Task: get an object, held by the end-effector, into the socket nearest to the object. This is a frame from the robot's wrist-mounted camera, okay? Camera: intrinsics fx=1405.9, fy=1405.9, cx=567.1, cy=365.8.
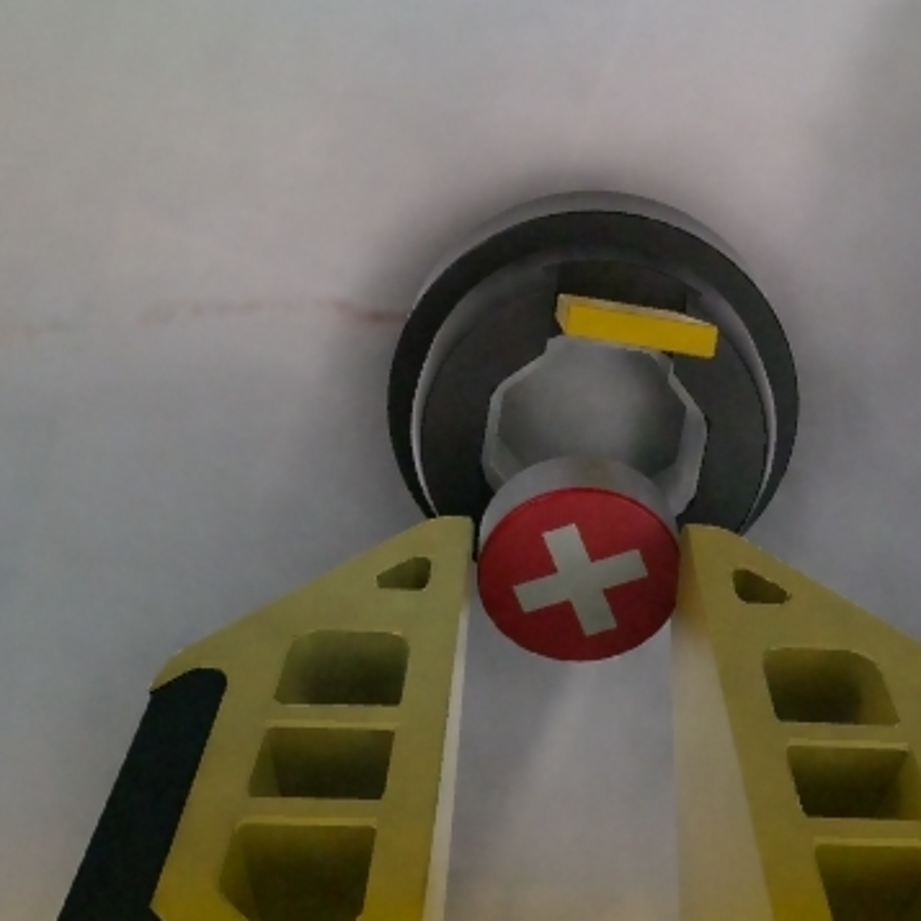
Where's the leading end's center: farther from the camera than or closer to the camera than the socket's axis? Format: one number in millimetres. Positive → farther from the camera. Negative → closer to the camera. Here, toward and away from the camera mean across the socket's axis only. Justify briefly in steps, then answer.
Leading end at (578, 539), socket at (591, 462)
Gap along the axis ≈ 12.2 mm
Pushed straight in, it lands at (578, 495)
Its miss has a component of 32.5 px farther from the camera
Scale that way ≈ 7.77 px/mm
Offset = 32.5 / 7.77 = 4.2 mm
Answer: 4.2
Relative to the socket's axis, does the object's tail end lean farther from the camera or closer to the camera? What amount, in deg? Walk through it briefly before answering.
Leading end at (578, 539)
10 mm back along its center line: (581, 592)
If it were straight, that would be at (578, 580)
The difference has a component of 12.0 px farther from the camera
At about 8.61 px/mm, that's 12.0 / 8.61 = 1.4 mm
Its tail end leans asin(1.4 / 10) = 8° that way, so its leading end points closer to the camera
Answer: Farther, 8°
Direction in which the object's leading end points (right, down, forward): [-0.02, -0.44, 0.90]
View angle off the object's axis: 33°
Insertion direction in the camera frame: [0.01, -0.31, 0.95]
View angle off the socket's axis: 22°
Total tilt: 8°
